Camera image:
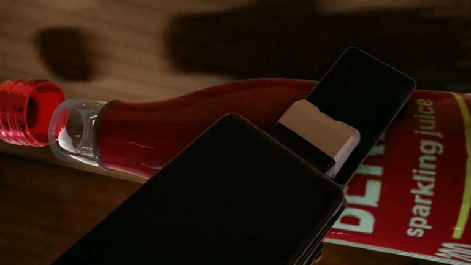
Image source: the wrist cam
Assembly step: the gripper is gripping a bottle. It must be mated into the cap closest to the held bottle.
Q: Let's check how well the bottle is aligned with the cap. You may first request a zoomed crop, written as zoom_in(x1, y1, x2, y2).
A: zoom_in(0, 0, 260, 260)
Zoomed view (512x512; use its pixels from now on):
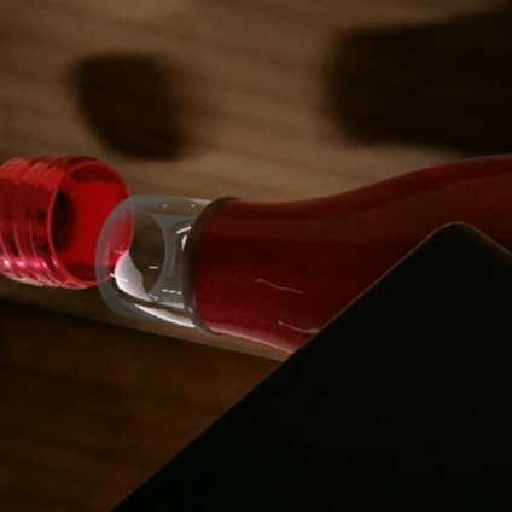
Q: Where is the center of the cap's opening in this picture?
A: [94, 223]
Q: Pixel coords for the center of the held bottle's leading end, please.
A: [138, 255]
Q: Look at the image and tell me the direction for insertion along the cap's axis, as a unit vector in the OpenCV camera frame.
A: [-0.98, -0.07, 0.20]
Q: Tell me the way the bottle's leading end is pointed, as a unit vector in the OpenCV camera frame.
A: [-0.97, -0.11, 0.21]
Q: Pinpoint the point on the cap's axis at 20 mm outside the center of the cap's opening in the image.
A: [178, 229]
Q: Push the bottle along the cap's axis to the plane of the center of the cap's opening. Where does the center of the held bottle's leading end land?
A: [68, 250]
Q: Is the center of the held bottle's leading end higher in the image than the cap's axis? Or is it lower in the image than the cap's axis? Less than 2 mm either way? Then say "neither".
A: Lower
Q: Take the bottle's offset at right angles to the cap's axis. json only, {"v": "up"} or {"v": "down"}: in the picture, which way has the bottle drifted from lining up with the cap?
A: {"v": "down"}
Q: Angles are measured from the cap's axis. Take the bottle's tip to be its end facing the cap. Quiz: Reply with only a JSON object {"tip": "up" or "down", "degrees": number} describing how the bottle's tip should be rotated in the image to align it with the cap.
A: {"tip": "down", "degrees": 2}
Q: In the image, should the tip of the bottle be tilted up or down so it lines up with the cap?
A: down
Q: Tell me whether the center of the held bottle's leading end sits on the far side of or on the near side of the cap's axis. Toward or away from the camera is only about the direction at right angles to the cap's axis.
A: Near side
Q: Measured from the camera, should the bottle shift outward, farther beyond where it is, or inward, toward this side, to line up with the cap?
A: Outward
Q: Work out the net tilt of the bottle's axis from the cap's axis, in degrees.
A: 3 degrees
